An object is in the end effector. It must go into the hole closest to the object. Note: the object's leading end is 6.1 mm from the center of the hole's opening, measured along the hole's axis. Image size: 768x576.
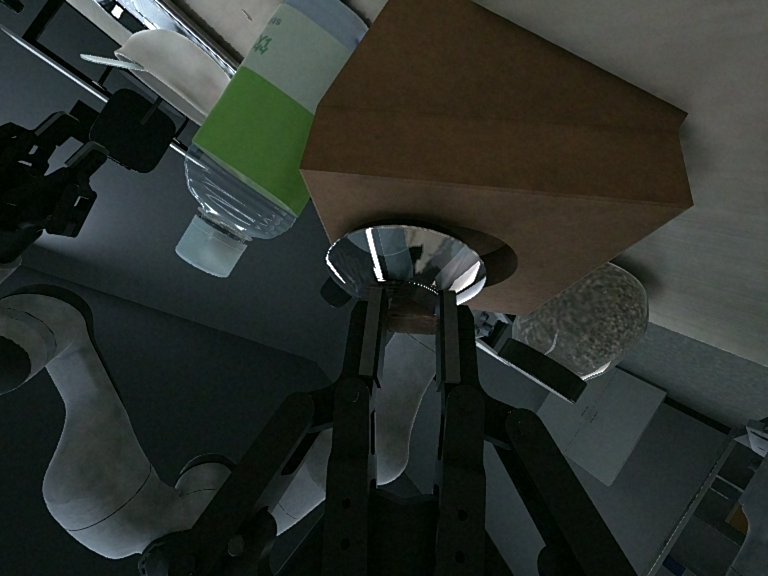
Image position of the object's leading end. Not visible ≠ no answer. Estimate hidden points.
(405, 264)
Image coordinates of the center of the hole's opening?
(436, 264)
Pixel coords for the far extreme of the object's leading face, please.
(404, 296)
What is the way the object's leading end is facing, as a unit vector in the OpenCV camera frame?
[0.13, -0.87, 0.47]
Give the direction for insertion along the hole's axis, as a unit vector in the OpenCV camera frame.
[0.14, -0.93, 0.33]
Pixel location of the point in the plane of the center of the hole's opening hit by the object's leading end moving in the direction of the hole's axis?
(406, 254)
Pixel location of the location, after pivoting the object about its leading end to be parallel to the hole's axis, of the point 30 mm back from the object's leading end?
(397, 320)
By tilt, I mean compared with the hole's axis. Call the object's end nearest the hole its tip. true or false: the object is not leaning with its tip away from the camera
false
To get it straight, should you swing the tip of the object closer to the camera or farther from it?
closer
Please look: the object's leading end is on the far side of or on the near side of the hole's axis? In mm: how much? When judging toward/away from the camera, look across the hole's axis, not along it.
Near side, 9.0 mm
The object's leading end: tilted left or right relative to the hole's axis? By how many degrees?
Left, 1°
